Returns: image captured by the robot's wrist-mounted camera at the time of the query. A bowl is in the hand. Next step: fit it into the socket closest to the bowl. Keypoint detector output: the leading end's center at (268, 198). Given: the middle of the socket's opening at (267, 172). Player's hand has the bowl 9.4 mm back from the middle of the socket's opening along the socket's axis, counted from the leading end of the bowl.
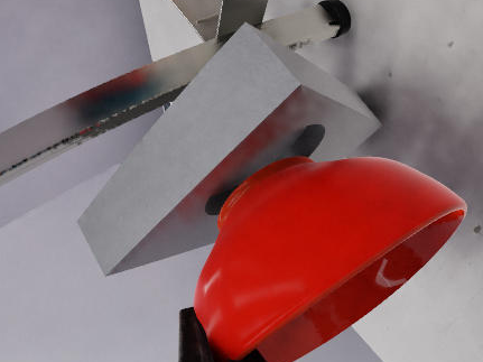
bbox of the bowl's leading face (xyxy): [216, 154, 316, 236]
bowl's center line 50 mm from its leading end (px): (337, 294)
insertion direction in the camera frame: [-0.54, -0.79, 0.28]
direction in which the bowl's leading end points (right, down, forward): [-0.48, -0.70, 0.53]
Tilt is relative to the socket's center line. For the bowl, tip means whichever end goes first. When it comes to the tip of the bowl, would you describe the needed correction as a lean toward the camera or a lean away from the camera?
Toward
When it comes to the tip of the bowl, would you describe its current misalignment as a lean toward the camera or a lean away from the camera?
Away
